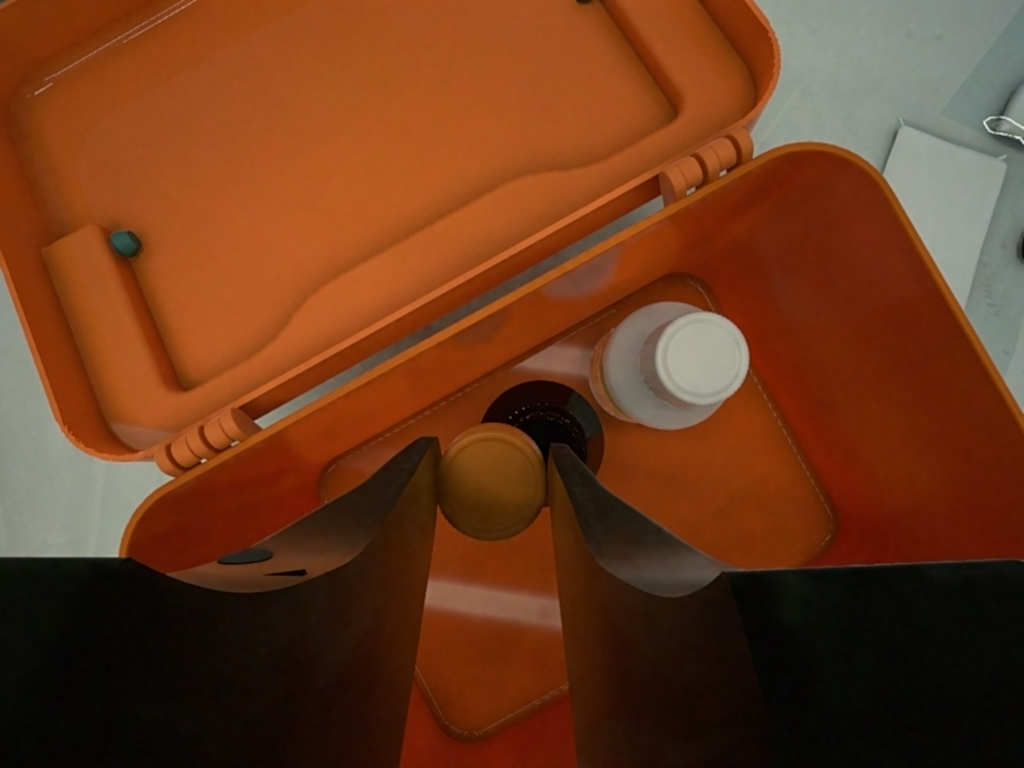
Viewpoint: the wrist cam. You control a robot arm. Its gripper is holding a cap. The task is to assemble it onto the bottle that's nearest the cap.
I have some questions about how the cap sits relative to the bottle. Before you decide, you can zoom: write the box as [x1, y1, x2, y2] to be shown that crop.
[350, 350, 620, 620]
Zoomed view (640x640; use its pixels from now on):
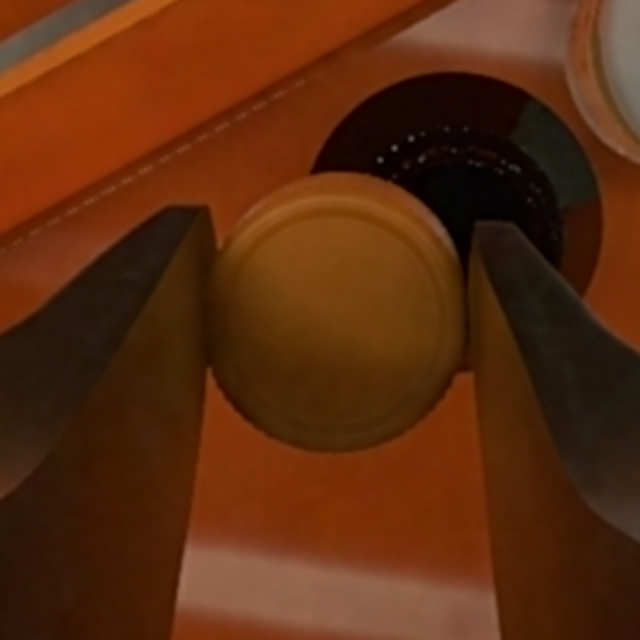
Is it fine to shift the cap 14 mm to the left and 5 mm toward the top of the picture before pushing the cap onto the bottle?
No. That move goes the wrong way. Shift the cap 14 mm to the right and 5 mm toward the top of the picture. Then slide it straight on.
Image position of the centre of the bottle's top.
[459, 245]
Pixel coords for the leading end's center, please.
[339, 298]
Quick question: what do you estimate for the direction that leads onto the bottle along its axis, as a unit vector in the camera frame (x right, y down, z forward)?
[0.03, 0.02, 1.00]
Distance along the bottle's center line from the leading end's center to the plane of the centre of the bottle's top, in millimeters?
Can't tell exactly from nearly end-on: roughly 7 to 25 mm. A look from the side would settle it.
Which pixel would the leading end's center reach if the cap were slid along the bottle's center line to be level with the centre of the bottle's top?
[344, 285]
